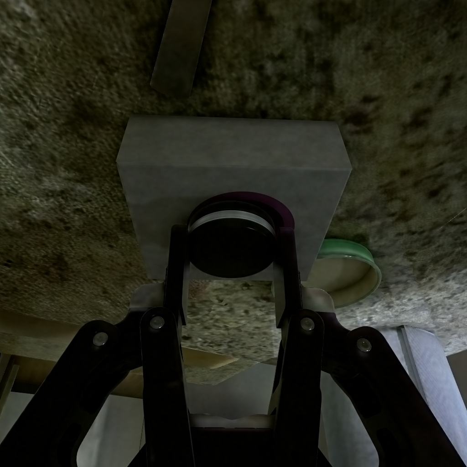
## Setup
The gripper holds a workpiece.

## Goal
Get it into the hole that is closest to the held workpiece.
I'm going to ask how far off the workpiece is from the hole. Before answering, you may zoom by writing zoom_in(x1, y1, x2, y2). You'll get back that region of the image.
zoom_in(120, 120, 300, 300)
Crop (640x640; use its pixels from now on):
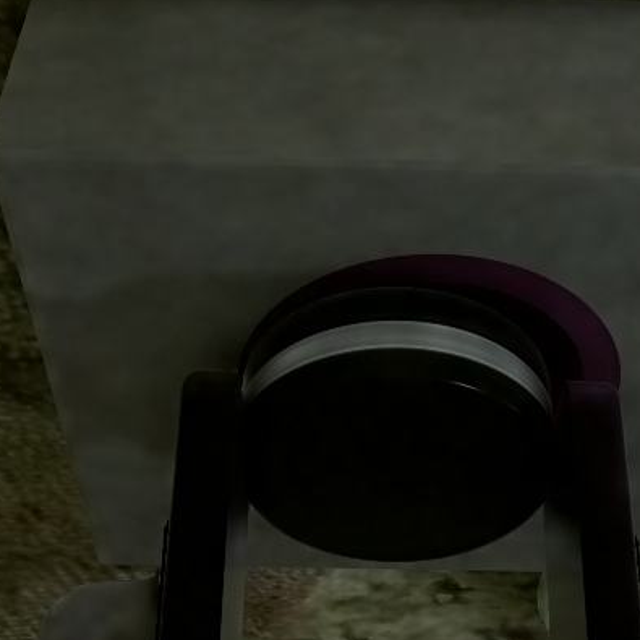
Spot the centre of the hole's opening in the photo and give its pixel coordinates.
[428, 391]
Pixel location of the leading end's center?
[396, 392]
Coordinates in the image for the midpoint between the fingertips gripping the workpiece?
[398, 412]
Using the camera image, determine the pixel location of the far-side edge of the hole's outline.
[429, 480]
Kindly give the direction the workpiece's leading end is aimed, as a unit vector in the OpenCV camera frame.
[0.00, -0.77, 0.64]
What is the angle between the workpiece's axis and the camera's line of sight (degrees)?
50 degrees
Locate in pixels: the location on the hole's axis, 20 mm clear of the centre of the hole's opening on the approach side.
[432, 516]
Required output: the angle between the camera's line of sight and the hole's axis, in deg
51 degrees
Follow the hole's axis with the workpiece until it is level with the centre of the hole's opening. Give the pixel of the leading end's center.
[396, 378]
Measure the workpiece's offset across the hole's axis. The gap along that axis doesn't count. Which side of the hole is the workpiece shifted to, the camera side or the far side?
The camera side, 2.9 mm.
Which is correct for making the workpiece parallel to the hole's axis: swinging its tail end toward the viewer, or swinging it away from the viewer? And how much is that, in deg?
away, 1 degree
